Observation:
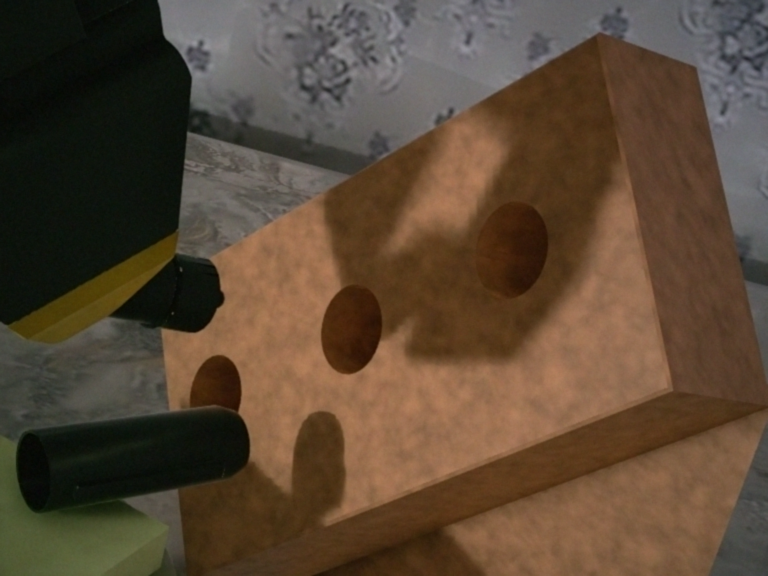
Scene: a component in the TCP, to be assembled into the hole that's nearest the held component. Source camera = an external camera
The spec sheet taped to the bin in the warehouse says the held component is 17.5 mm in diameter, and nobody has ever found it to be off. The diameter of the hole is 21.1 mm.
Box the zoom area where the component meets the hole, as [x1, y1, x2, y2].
[110, 180, 430, 500]
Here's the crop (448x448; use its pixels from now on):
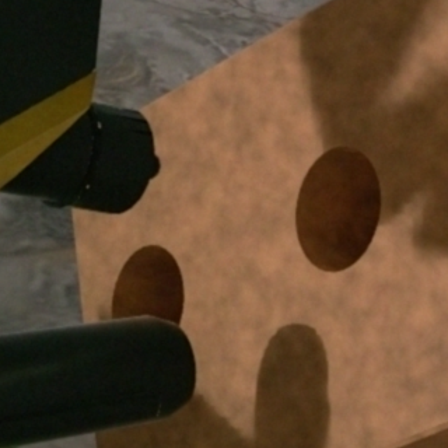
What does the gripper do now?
Move the component 1.8 mm down in the image. Then push it straight in.
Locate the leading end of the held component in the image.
(157, 167)
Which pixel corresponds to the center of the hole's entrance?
(337, 209)
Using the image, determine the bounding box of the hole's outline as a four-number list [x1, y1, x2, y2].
[295, 146, 380, 272]
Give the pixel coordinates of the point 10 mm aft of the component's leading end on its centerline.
(106, 158)
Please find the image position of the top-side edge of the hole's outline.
(348, 146)
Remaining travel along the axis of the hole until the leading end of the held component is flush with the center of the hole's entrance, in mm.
38.8 mm
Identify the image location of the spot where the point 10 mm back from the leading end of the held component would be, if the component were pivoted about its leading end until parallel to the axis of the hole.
(106, 158)
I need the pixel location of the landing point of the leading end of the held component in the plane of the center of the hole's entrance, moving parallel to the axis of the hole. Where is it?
(341, 199)
